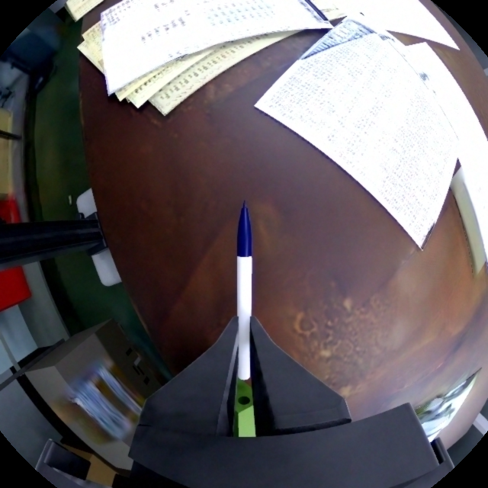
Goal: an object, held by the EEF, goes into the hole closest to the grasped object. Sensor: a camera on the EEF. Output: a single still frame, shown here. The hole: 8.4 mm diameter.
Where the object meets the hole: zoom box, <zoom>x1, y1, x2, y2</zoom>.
<zoom>210, 330, 310, 430</zoom>
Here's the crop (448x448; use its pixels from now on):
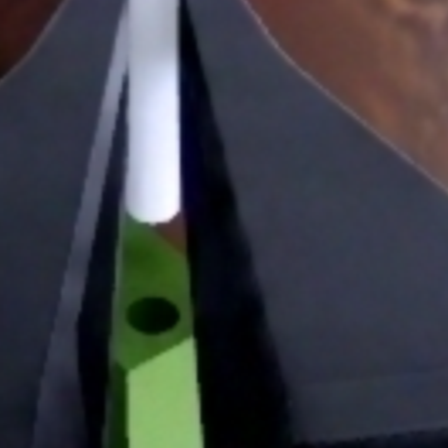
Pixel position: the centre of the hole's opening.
(152, 315)
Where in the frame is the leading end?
(153, 205)
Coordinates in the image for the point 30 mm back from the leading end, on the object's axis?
(153, 39)
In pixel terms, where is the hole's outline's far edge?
(152, 296)
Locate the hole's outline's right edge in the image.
(179, 315)
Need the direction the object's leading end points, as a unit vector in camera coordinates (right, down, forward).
[0.00, 0.99, 0.13]
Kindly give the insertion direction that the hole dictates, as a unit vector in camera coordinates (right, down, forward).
[-0.01, 0.99, 0.12]
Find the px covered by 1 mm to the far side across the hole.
4.5
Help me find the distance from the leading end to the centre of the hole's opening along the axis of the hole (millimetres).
23.5 mm
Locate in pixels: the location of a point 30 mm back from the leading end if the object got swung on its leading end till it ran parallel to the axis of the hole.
(154, 38)
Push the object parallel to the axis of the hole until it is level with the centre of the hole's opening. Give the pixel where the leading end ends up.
(151, 308)
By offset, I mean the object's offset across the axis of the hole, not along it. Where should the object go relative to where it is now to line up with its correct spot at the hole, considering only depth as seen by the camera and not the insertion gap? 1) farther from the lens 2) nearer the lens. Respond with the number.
2
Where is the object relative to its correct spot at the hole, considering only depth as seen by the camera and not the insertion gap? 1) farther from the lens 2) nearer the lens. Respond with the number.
1
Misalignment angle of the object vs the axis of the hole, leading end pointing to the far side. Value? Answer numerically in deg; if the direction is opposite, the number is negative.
+0.5
